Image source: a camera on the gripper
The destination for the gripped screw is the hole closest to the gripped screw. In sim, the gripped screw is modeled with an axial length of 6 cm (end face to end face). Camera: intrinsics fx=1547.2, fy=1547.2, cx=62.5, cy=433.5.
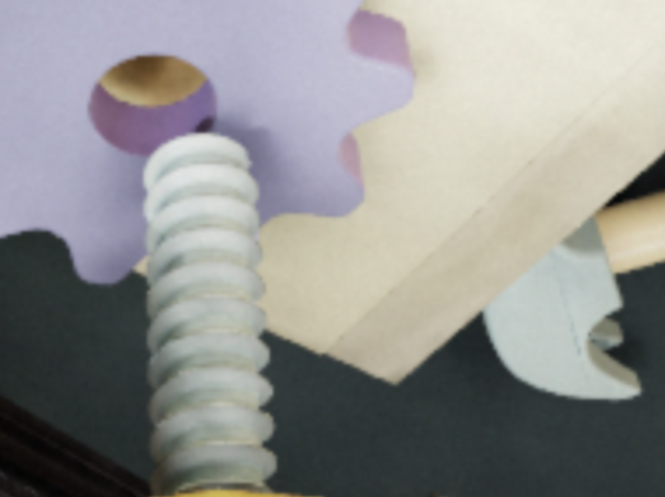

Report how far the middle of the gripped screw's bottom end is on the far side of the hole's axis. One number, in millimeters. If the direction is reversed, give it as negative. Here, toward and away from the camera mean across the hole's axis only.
+4

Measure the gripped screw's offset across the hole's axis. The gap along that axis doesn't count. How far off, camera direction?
4 mm too far from the camera.

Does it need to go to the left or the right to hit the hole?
left

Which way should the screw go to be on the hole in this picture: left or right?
left

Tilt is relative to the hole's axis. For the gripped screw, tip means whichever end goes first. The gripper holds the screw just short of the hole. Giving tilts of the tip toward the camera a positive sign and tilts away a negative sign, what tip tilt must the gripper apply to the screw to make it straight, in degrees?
-10.2°

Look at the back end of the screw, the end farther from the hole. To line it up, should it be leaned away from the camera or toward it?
Toward it

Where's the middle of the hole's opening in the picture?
[153, 108]

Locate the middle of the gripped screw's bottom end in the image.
[196, 163]

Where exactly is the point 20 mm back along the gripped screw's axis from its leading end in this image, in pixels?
[203, 323]

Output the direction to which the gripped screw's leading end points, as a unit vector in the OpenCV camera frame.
[0.01, -0.87, 0.49]

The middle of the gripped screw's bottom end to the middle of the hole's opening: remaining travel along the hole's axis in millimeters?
5 mm

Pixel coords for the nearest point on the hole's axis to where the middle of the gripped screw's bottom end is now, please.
[153, 138]

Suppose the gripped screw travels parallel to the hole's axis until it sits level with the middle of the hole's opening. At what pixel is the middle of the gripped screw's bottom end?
[195, 133]
